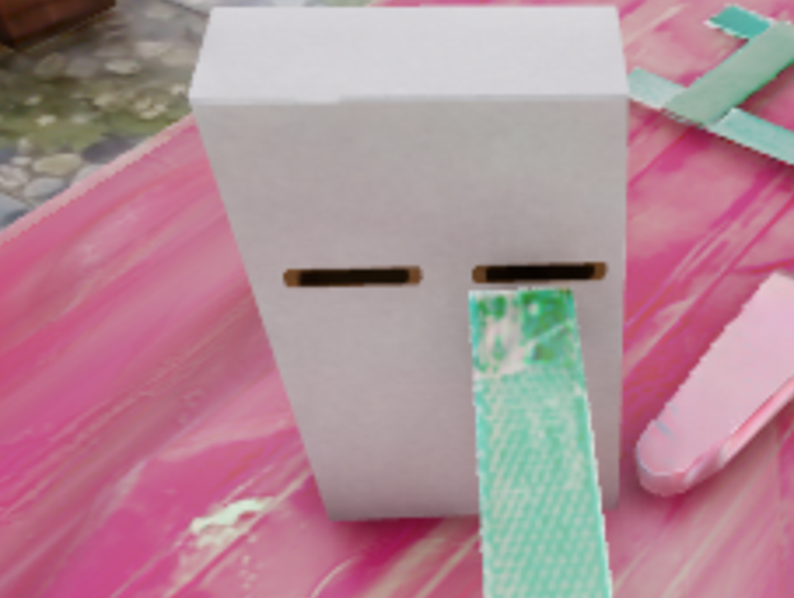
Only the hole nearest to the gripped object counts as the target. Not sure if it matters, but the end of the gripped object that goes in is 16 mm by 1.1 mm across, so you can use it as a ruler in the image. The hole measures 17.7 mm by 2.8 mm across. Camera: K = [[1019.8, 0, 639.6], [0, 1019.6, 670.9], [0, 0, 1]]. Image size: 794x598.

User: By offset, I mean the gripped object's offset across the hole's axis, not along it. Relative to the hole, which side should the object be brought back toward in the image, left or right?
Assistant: Right
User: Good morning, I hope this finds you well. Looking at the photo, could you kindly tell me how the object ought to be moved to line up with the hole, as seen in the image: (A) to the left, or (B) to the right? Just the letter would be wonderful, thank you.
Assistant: B
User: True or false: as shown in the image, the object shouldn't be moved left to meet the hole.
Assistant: True
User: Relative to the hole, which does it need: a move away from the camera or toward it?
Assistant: away
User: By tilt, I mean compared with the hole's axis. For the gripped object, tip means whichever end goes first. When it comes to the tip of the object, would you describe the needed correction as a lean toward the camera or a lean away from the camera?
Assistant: Away
